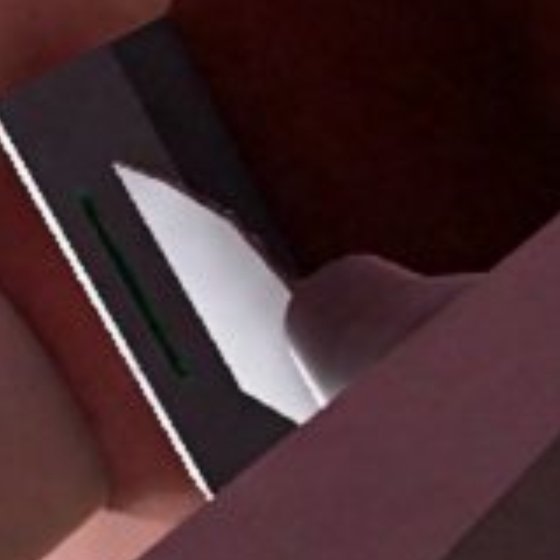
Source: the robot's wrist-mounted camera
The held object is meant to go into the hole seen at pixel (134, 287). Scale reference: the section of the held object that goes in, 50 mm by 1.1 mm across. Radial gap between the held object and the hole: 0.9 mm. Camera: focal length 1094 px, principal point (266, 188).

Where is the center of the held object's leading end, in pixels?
(181, 277)

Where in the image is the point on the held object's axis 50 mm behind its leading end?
(255, 312)

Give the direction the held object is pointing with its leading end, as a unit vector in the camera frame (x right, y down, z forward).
[-0.28, -0.02, 0.96]

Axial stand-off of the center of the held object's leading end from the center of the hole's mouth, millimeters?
Unclear from nearly end-on: about 64 to 92 mm. A look from the side would help.

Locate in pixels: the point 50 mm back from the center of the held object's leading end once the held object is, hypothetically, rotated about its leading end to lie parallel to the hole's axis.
(255, 315)

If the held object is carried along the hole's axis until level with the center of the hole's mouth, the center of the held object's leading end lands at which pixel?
(123, 248)

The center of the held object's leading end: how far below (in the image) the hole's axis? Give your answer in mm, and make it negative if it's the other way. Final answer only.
-9.6

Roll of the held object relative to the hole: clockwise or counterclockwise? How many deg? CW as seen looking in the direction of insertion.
Counterclockwise, 1 degree

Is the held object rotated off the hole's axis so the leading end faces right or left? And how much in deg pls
0 degrees

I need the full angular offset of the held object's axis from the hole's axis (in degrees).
0 degrees
